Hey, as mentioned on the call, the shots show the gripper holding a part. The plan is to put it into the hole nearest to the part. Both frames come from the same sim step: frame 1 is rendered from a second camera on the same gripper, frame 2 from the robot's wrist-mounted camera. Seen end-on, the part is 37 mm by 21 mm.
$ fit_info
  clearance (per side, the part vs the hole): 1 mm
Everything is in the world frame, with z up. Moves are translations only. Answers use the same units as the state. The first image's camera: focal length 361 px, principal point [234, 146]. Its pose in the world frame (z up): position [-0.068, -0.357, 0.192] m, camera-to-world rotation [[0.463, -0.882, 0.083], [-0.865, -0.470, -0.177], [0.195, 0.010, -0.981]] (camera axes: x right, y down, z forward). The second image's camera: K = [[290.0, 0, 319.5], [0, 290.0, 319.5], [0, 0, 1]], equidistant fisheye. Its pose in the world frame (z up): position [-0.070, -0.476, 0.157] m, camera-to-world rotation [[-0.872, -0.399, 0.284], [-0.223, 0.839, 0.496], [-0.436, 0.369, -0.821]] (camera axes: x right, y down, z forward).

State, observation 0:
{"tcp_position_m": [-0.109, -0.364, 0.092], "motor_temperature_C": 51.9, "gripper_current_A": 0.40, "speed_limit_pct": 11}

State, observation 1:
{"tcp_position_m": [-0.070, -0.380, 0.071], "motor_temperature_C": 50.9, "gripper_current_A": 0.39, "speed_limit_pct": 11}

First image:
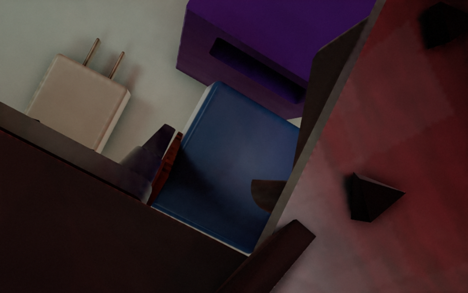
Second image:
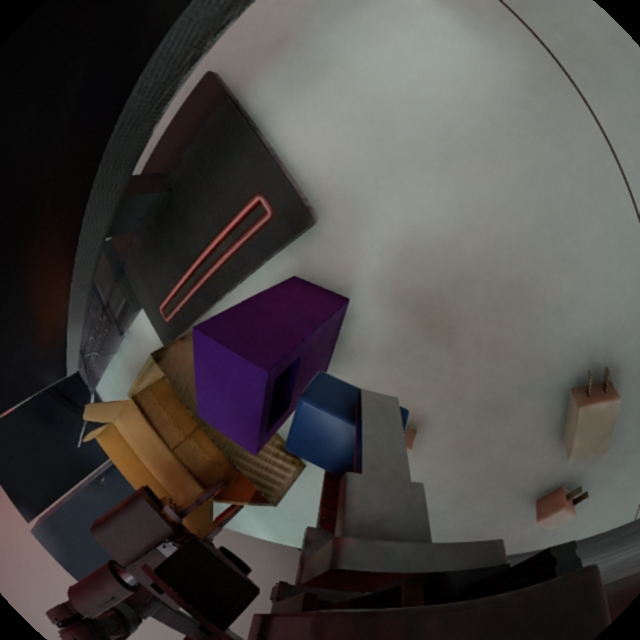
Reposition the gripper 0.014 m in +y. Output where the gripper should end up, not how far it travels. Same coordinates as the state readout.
[-0.070, -0.366, 0.071]
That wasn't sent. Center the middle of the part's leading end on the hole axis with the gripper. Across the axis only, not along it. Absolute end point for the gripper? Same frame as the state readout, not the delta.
[-0.070, -0.376, 0.064]
